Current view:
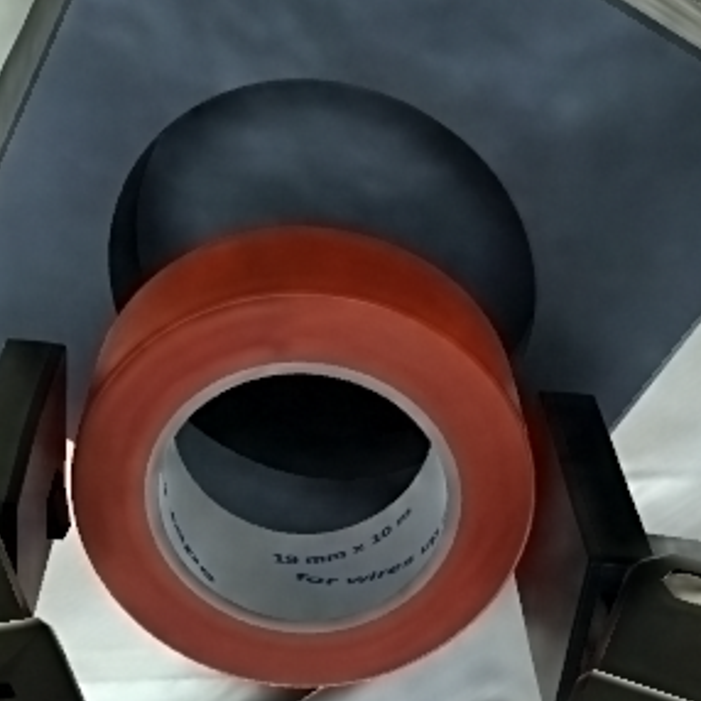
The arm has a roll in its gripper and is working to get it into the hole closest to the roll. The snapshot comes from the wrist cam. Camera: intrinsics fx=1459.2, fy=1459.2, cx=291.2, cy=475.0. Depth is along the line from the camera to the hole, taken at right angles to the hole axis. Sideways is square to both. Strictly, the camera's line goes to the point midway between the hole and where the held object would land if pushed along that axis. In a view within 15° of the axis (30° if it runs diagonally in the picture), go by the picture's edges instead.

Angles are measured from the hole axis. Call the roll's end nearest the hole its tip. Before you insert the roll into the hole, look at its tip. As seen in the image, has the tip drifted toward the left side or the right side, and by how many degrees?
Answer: The left side, 10 degrees

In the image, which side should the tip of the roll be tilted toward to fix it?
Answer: Right

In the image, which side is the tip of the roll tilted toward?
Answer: Left

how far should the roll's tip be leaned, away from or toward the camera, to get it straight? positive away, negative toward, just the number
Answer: -5°

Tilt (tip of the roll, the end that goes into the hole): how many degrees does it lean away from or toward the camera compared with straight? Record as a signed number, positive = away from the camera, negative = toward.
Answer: 5°

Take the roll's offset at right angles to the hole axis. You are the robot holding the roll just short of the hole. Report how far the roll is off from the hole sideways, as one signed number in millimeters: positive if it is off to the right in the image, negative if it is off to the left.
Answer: +5.2 mm

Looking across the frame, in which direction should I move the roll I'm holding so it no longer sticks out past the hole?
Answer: To the left.

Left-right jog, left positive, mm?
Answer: 5.2 mm

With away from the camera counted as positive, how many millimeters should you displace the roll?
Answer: -12.8 mm

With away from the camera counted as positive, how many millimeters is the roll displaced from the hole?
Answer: 12.8 mm

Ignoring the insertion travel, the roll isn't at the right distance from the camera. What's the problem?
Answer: It's too far from the camera.
